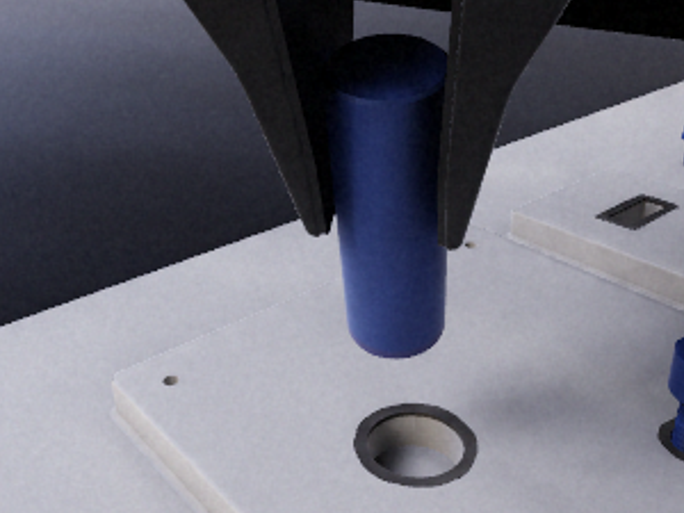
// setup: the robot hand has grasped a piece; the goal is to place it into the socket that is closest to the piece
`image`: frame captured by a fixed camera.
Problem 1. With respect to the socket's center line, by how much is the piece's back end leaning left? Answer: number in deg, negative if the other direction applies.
2

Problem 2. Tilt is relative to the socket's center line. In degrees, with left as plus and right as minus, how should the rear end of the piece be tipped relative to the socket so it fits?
-2°

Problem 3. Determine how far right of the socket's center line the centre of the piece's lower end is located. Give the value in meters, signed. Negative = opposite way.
-0.004

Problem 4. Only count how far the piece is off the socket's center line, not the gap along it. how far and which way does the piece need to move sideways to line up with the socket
4 mm right

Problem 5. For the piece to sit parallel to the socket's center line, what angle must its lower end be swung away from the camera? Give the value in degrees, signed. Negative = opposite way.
-18

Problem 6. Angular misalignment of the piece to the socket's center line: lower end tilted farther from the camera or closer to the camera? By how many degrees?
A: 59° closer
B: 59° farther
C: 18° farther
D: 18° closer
C

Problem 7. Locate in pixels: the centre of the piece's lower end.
[395, 321]

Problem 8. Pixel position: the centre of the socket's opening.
[415, 442]

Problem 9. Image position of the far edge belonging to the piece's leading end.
[396, 285]

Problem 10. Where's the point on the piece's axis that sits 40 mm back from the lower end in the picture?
[388, 124]

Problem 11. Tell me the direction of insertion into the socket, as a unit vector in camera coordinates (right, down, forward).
[0.03, 0.91, 0.42]

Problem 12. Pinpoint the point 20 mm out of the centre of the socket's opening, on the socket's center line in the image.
[418, 348]

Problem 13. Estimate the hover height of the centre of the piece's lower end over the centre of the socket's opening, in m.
0.025 m

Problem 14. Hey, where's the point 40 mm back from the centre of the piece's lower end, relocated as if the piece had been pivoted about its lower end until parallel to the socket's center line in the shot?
[399, 83]

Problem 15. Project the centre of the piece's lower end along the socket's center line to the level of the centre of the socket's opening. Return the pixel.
[393, 441]

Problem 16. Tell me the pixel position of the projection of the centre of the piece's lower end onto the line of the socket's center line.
[418, 322]
